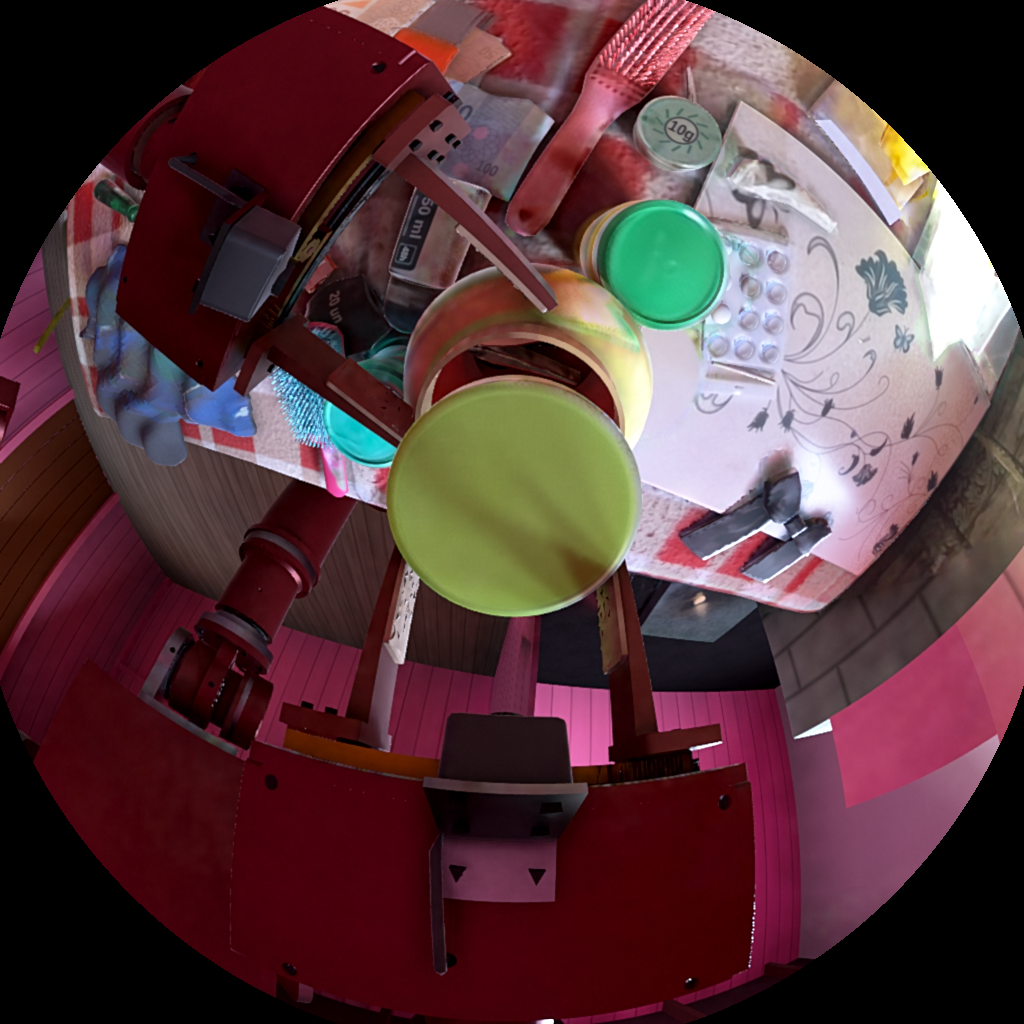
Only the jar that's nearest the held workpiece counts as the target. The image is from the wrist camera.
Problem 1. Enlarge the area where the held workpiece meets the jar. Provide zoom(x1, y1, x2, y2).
zoom(280, 200, 770, 690)
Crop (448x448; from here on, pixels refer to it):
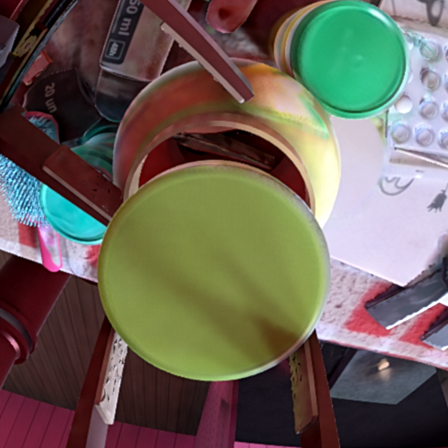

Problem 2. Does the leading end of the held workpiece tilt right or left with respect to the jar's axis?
left

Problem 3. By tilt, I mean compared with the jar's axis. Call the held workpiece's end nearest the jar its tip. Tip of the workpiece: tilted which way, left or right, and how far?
3° to the left

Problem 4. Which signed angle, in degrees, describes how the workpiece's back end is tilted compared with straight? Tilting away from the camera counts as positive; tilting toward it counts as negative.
-17°

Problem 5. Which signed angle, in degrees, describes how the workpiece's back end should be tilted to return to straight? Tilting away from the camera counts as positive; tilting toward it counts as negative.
+17°

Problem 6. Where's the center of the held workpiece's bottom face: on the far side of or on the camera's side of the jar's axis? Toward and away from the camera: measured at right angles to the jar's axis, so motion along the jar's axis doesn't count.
far side

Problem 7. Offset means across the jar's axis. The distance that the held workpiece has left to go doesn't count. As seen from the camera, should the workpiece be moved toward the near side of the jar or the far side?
near

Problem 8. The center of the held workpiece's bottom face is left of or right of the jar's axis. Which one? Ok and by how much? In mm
right, 1.9 mm
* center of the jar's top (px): (217,216)
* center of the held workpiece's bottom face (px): (214,270)
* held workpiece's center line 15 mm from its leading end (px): (214,287)
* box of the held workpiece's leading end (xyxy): [108, 160, 320, 358]
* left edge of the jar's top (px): (122,203)
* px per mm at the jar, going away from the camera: 2.2
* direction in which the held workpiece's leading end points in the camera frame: [0.01, -0.41, 0.91]
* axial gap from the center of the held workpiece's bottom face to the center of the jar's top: 16.7 mm
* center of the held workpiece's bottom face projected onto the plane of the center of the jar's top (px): (217,246)
